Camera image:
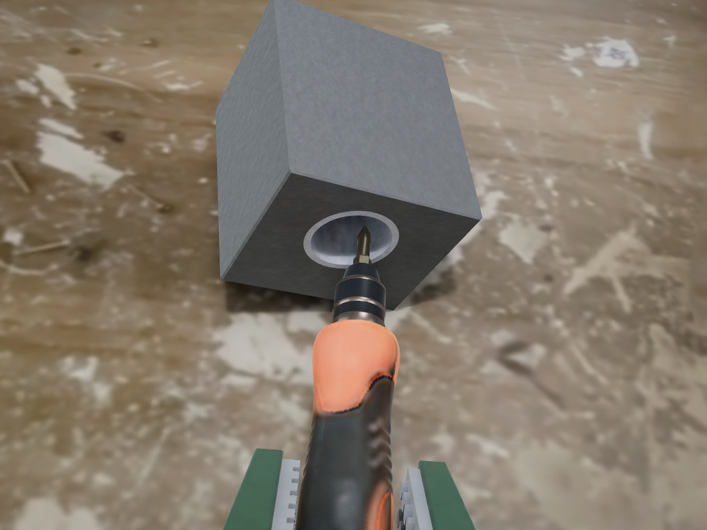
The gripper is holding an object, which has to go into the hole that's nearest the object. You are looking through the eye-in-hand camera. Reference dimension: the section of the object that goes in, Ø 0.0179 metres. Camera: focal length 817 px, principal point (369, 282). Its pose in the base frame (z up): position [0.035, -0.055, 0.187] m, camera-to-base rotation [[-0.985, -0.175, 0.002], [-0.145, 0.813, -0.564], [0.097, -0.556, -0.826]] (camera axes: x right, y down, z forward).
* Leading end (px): (364, 226)
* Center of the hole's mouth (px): (351, 241)
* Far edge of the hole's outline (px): (355, 264)
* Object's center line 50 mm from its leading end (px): (351, 422)
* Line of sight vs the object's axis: 49°
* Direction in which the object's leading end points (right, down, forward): [0.05, -0.80, 0.60]
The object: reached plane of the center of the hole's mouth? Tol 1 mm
Yes
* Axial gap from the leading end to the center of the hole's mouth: 0.4 mm
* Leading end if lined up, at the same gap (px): (351, 242)
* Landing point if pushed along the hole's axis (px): (364, 225)
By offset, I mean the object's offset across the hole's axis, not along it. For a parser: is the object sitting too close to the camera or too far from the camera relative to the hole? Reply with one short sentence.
It is too close to the camera.
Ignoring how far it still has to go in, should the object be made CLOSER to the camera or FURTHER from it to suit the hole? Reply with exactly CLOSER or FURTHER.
FURTHER
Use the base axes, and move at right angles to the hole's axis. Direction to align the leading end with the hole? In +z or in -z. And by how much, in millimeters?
-z, 5.8 mm
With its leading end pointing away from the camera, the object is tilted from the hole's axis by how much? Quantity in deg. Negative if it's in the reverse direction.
4
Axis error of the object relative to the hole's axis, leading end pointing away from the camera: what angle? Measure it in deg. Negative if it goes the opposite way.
4
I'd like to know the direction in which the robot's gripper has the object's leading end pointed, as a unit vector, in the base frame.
[0.09, -0.99, -0.04]
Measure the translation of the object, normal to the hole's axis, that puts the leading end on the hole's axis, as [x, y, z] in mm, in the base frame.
[2.5, 0.7, -5.8]
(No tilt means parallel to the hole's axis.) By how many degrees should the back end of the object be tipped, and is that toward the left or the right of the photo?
9°, toward the right.
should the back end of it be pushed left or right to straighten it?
right
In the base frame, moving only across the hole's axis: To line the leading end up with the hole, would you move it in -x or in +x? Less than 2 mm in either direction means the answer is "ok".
+x
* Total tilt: 10°
